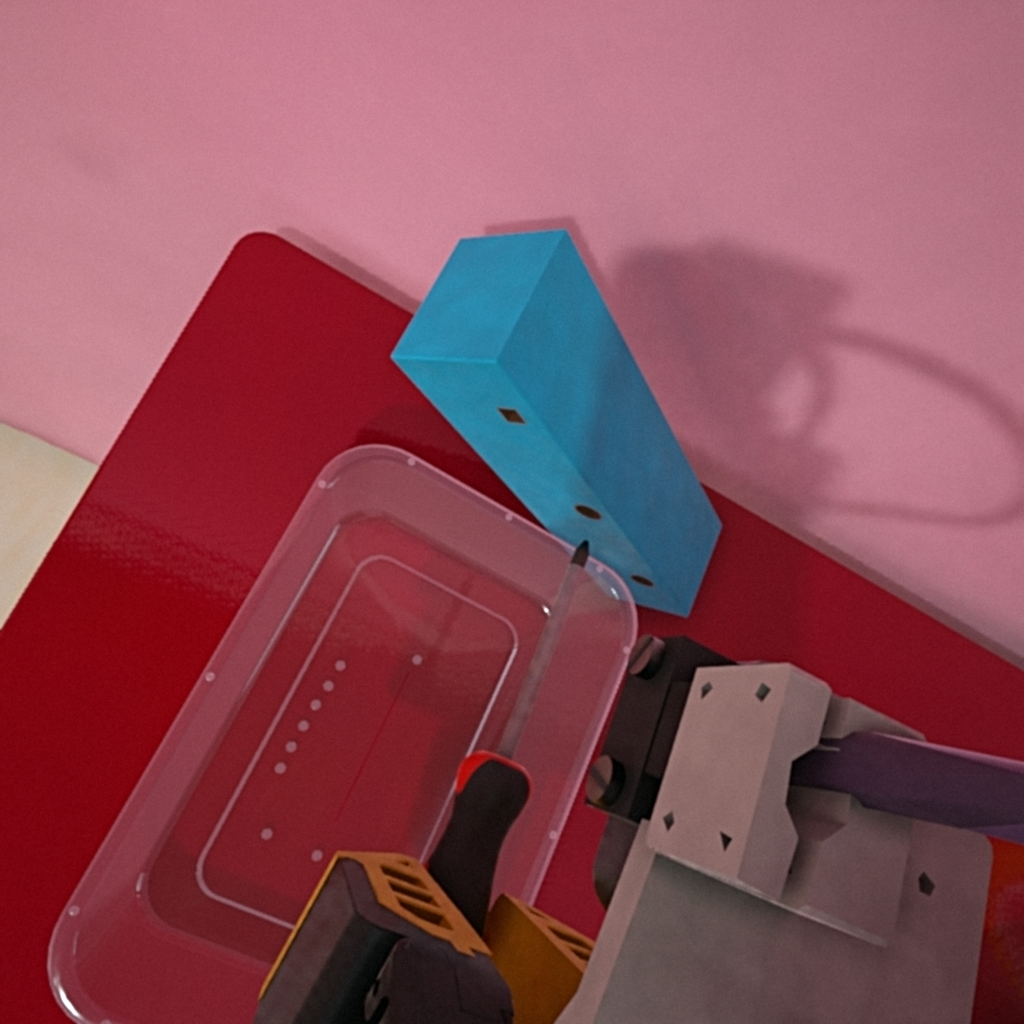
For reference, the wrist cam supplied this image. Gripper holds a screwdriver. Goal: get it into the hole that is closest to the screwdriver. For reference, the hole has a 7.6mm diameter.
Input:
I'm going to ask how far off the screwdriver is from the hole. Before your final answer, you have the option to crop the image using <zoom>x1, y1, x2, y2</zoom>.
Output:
<zoom>510, 460, 650, 600</zoom>
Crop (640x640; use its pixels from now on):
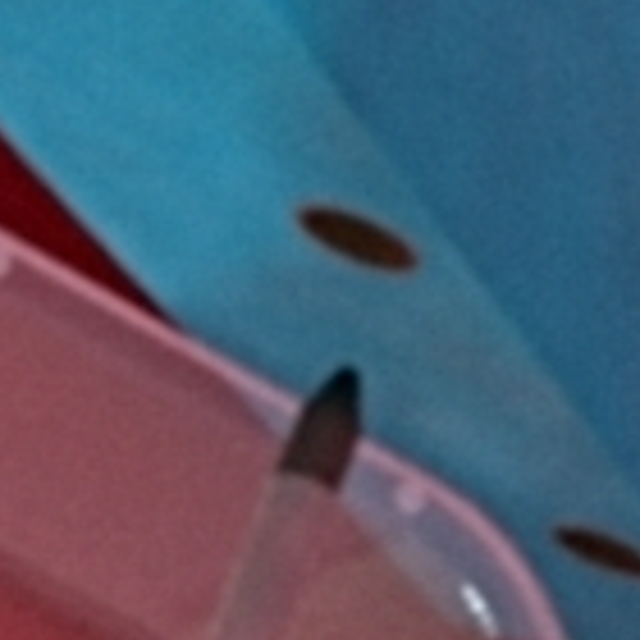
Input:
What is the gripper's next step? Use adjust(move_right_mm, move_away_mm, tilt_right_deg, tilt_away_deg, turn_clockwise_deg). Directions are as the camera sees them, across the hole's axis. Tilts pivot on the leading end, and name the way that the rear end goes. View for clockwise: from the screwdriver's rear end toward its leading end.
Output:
adjust(-3.1, -7.7, -2, 3, 0)
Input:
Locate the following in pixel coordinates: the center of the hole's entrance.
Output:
(356, 239)
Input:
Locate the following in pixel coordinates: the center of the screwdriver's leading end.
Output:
(350, 368)
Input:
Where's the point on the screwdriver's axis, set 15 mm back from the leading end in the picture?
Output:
(274, 567)
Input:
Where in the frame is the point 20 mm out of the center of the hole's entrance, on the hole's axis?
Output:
(236, 508)
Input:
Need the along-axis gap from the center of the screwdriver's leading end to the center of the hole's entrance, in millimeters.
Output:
5.8
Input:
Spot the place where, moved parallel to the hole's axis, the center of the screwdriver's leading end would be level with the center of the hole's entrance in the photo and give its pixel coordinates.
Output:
(383, 294)
